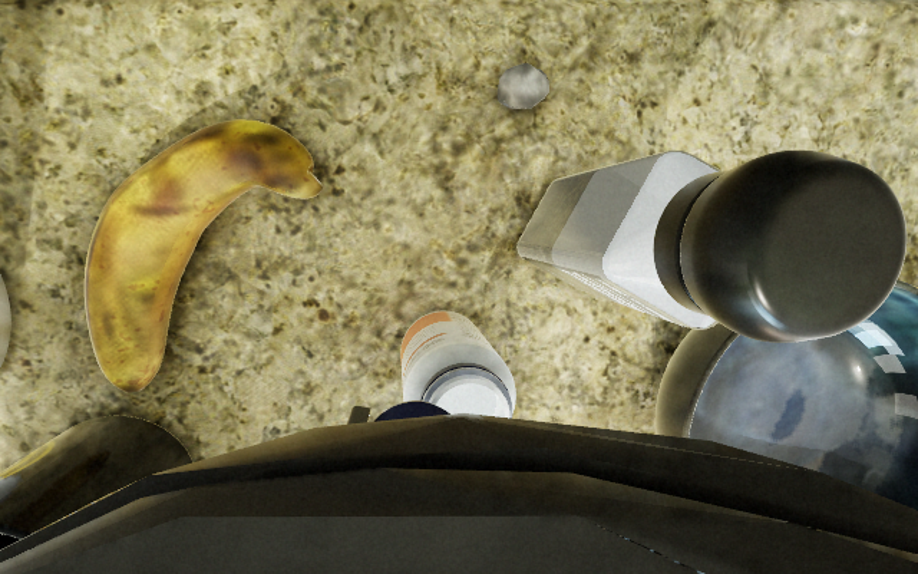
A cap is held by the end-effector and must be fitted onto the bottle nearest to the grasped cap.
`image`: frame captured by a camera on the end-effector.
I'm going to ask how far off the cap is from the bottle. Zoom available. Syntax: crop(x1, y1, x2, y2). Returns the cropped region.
crop(270, 264, 580, 574)
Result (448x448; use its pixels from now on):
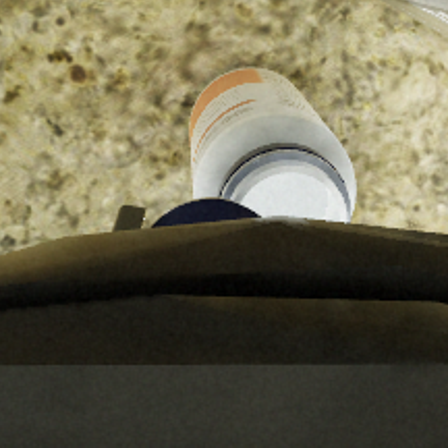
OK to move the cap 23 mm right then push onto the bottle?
Not yet. Swing the cap's rear end 4° left and 16° away from the camera, pivoting on its leading end. Then make that move, and slide it straight on.
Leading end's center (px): (209, 277)
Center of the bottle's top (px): (288, 223)
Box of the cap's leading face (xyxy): [129, 197, 286, 361]
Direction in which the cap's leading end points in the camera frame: [-0.15, 0.16, 0.98]
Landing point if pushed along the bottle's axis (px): (206, 247)
